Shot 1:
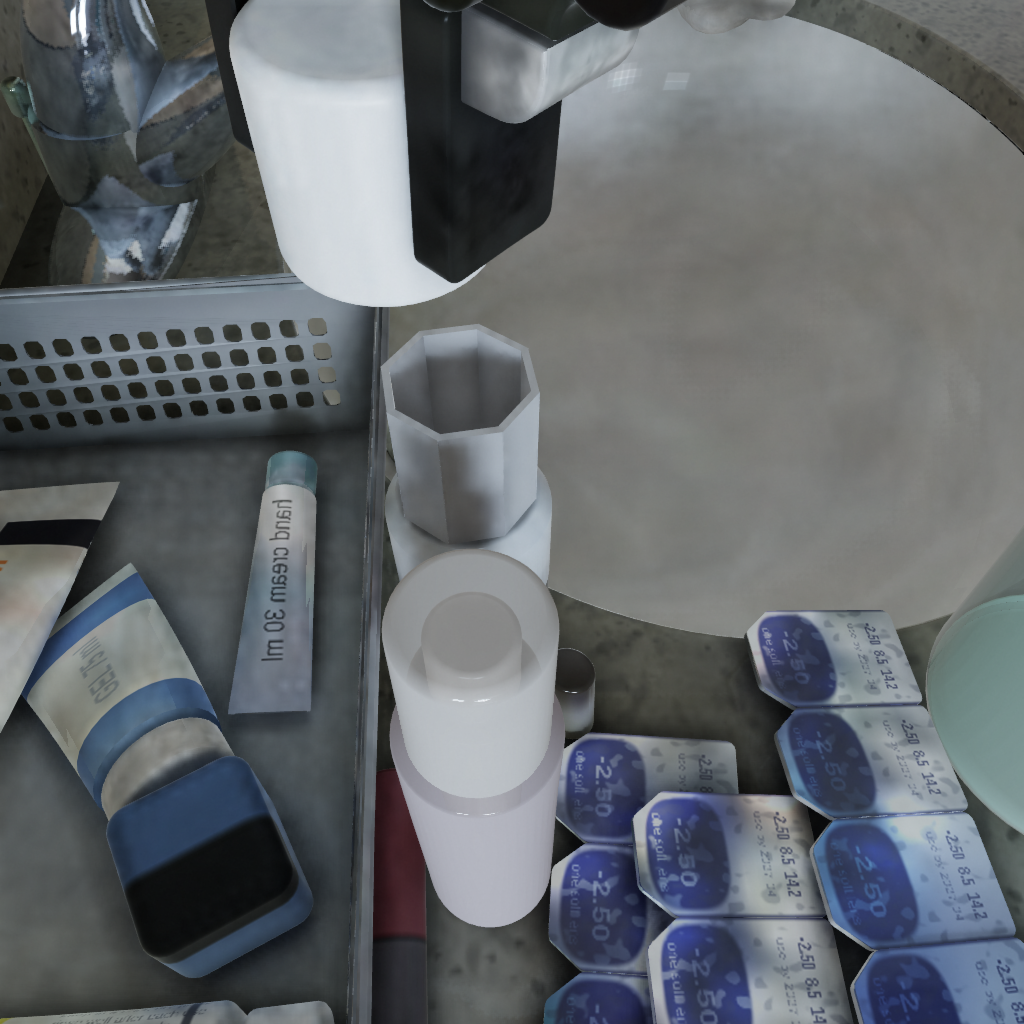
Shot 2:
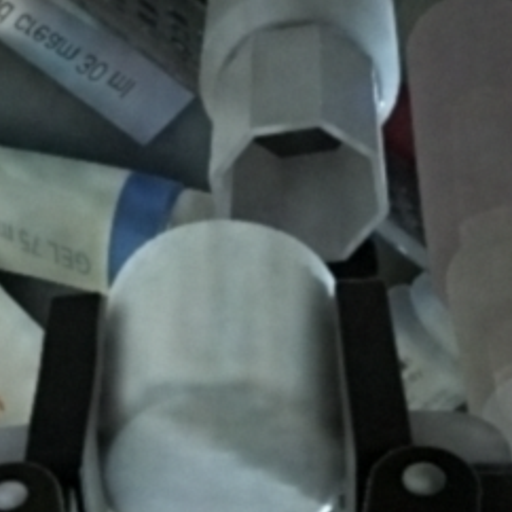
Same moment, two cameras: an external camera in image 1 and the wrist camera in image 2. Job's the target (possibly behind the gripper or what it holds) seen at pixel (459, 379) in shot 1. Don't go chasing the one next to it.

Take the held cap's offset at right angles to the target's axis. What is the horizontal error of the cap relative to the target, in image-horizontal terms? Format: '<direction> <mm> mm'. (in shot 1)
left 8.9 mm
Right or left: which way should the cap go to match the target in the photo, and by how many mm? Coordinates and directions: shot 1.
Right, 8.9 mm
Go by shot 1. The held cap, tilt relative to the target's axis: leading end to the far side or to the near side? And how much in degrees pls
far side, 1°
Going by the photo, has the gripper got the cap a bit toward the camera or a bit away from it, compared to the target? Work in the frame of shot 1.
A bit away from the camera, 6.8 mm.
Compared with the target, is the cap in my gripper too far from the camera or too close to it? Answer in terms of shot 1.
It's too far from the camera.
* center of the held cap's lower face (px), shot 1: [391, 237]
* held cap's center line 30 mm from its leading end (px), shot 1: [366, 50]
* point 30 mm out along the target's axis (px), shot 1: [449, 239]
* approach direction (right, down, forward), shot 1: [0.00, 0.58, 0.82]
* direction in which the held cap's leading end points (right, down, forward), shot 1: [0.00, 0.56, 0.83]
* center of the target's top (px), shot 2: [298, 195]
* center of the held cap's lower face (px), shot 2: [224, 309]
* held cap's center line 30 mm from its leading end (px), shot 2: [220, 451]
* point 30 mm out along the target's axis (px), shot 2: [299, 311]
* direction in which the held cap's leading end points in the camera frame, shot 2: [0.08, -0.60, 0.79]
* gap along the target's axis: 26.1 mm
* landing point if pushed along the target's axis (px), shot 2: [230, 210]
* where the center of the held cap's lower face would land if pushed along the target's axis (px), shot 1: [407, 356]
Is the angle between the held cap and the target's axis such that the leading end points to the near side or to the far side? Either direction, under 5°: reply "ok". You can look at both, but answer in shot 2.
ok
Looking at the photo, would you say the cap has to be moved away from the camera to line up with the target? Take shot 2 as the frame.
No
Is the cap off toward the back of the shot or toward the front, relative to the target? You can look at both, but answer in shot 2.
Toward the back
